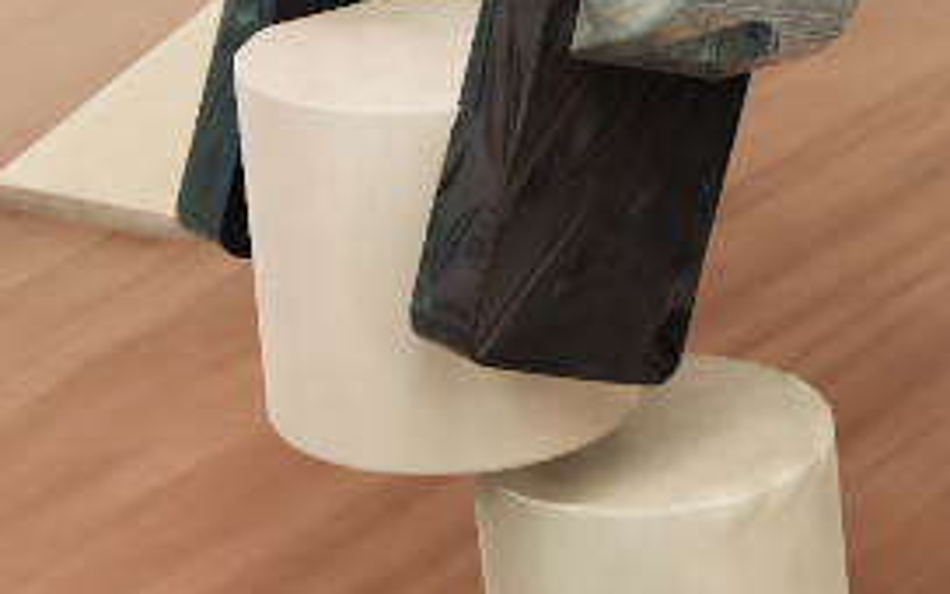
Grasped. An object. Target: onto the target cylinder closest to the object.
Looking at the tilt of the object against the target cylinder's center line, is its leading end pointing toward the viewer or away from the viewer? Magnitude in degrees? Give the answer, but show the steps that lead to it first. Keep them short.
Leading end at (454, 403)
20 mm back along its center line: (437, 162)
If it were straight, that would be at (429, 165)
The difference has a component of 3.0 px away from the viewer
At about 4.7 px/mm, that's 3.0 / 4.7 = 0.6 mm
Its top leans asin(0.6 / 20) = 2° that way, so its leading end points toward the viewer
Final answer: toward, 2 deg
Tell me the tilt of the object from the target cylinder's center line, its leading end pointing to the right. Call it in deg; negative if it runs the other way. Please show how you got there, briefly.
Leading end at (454, 403)
20 mm back along its center line: (437, 162)
If it were straight, that would be at (429, 165)
The difference has a component of 8.8 px to the right
At about 13.1 px/mm, that's 8.8 / 13.1 = 0.7 mm
Its top leans asin(0.7 / 20) = 2° that way, so its leading end points to the left
Final answer: -2
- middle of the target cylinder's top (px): (650, 427)
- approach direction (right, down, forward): [0.07, 0.92, 0.39]
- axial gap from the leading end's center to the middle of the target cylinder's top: 3.2 mm
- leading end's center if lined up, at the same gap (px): (647, 389)
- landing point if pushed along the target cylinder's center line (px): (457, 440)
